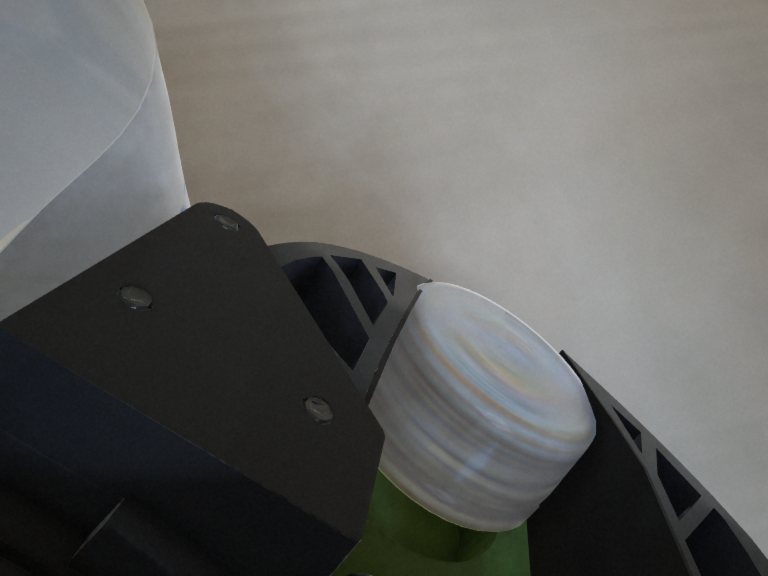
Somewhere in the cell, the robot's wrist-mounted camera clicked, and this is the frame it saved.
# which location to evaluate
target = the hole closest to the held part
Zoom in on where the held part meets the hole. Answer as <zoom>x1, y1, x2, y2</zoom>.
<zoom>210, 156, 630, 576</zoom>
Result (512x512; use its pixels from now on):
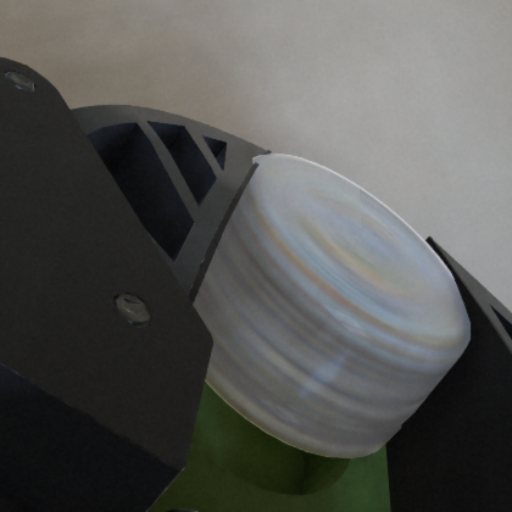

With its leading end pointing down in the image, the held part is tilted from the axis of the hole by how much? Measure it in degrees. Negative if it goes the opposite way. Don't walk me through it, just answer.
5

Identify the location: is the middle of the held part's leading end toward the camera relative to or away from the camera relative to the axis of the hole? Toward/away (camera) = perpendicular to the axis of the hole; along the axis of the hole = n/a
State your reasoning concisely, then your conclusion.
Leading end at [278, 339], hole at [241, 358]
Gap along the axis ≈ 8.2 mm
Pushed straight in, it lands at [245, 371]
Its miss has a component of 6.0 px toward the camera
Scale that way ≈ 3.65 px/mm
Offset = 6.0 / 3.65 = 1.6 mm
Answer: Toward
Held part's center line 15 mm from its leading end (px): [337, 268]
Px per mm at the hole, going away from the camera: 3.6
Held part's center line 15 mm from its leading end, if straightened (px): [344, 274]
